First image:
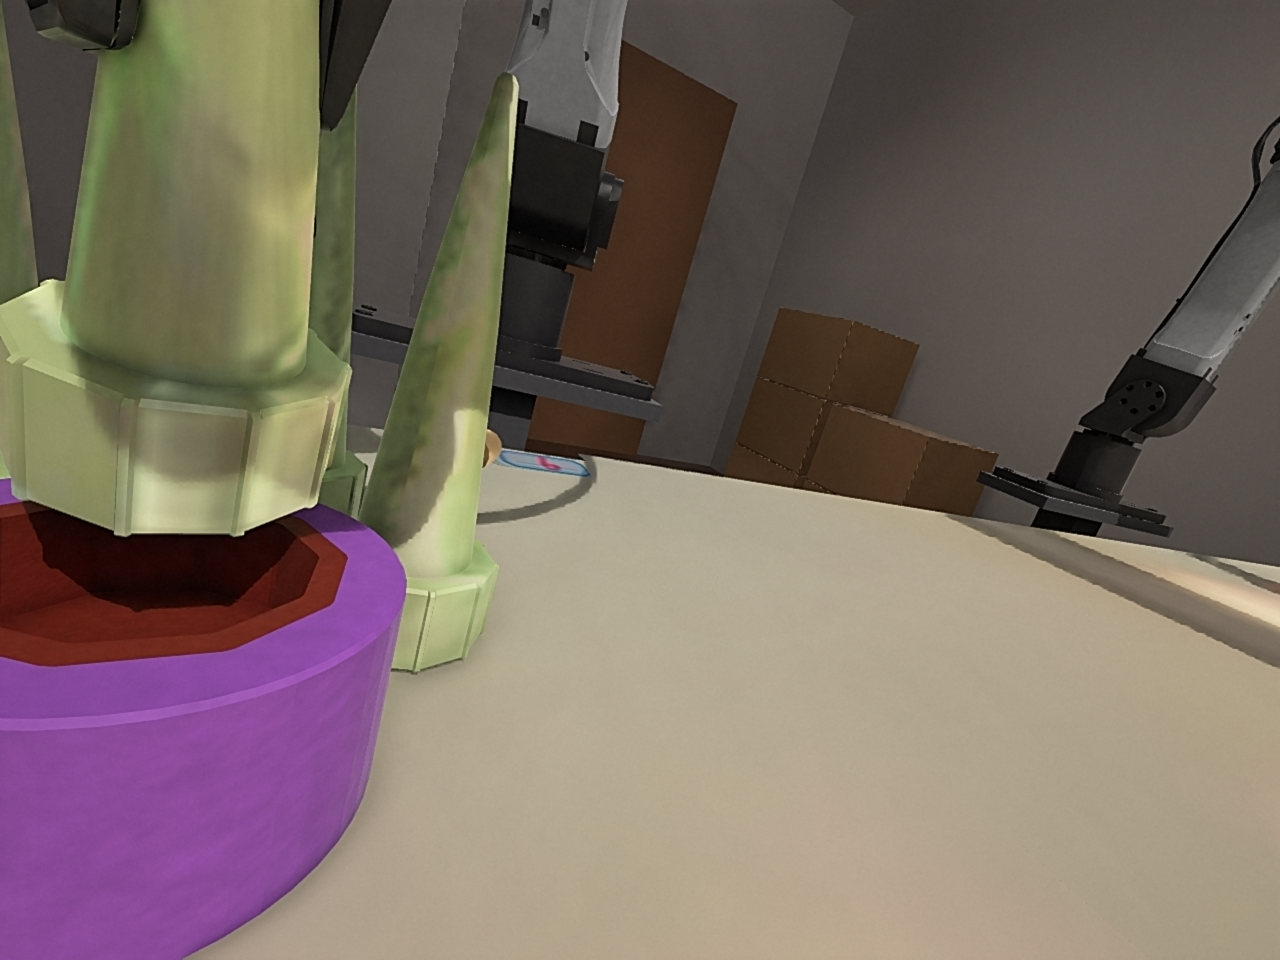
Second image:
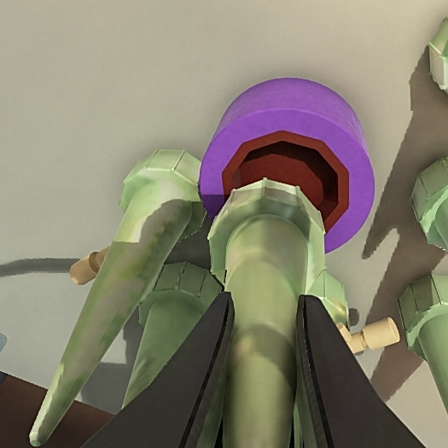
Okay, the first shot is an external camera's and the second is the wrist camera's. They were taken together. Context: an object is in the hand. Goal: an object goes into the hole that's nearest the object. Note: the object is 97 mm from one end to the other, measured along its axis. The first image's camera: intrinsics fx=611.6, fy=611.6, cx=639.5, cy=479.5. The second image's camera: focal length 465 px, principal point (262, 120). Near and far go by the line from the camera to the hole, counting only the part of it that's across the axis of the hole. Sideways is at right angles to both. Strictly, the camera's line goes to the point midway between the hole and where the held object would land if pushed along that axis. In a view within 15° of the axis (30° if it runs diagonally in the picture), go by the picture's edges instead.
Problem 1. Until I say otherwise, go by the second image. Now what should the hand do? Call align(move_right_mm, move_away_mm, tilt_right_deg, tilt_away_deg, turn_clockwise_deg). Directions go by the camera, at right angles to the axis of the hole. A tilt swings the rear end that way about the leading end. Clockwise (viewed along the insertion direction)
align(3.5, -8.9, -2, 14, 0)
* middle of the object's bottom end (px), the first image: (183, 457)
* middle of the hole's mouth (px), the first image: (152, 558)
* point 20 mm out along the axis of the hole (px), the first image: (167, 382)
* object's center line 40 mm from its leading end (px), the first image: (217, 99)
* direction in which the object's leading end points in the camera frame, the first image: [-0.40, 0.82, 0.42]
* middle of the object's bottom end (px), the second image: (268, 230)
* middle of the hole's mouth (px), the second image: (285, 190)
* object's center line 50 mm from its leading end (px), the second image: (263, 334)
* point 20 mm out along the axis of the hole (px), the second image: (281, 229)
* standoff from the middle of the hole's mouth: 8.8 mm
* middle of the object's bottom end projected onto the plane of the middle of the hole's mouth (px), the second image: (270, 213)
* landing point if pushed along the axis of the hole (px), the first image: (177, 523)
